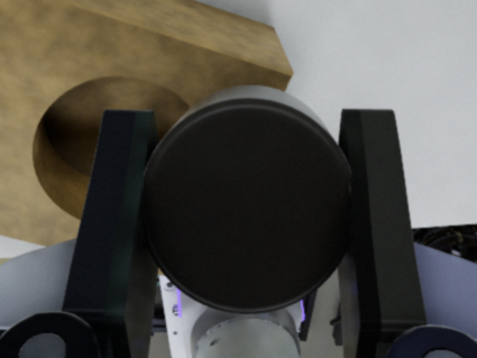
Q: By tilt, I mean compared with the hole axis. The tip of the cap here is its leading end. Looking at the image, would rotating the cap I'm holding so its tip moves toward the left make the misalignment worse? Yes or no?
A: No
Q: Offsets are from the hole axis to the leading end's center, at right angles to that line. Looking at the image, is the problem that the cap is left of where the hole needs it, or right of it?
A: It's right of it.
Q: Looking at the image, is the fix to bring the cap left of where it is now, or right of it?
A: The fix is to bring it left.
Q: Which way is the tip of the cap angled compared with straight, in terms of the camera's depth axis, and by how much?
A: Away from the camera, 24°
